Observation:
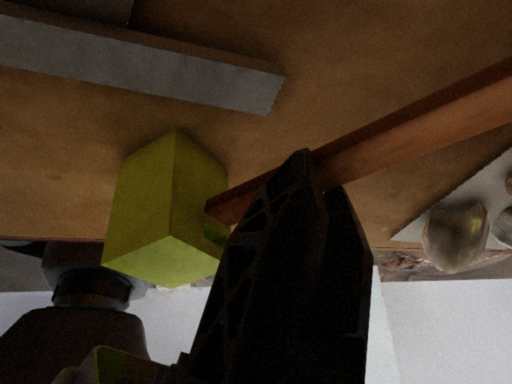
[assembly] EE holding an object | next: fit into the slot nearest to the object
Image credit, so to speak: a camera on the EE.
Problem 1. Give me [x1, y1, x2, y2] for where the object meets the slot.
[150, 140, 270, 260]
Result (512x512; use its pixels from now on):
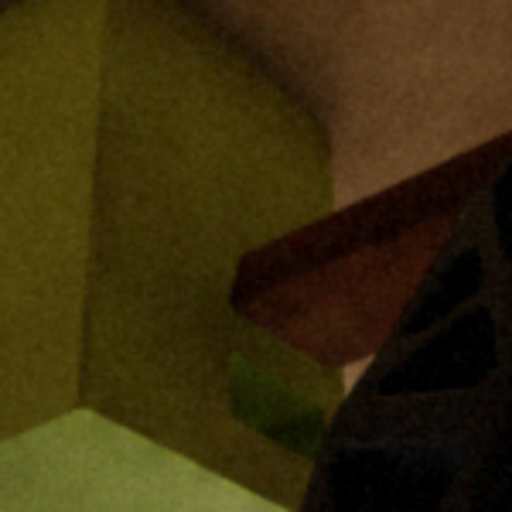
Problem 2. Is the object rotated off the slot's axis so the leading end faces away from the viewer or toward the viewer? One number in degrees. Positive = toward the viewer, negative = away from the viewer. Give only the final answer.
-14
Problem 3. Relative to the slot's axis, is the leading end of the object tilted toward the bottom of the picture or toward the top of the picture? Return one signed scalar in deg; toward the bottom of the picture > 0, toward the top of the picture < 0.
-1
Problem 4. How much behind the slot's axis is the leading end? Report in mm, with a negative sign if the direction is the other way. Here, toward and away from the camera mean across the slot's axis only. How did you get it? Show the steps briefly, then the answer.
Leading end at (288, 313), slot at (279, 411)
Gap along the axis ≈ 5.0 mm
Pushed straight in, it lands at (252, 328)
Its miss has a component of 5.9 px away from the viewer
Scale that way ≈ 4.84 px/mm
Offset = 5.9 / 4.84 = 1.2 mm
Answer: +1.2
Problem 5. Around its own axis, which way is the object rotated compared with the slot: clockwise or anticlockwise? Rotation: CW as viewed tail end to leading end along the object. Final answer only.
clockwise
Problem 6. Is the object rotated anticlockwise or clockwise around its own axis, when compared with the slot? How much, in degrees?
clockwise, 7°
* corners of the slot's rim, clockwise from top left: (229, 349), (324, 406), (326, 470), (229, 416)
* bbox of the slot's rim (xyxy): [229, 349, 326, 470]
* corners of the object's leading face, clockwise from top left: (240, 251), (345, 319), (335, 372), (226, 306)
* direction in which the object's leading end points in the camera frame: [-0.73, 0.32, 0.60]
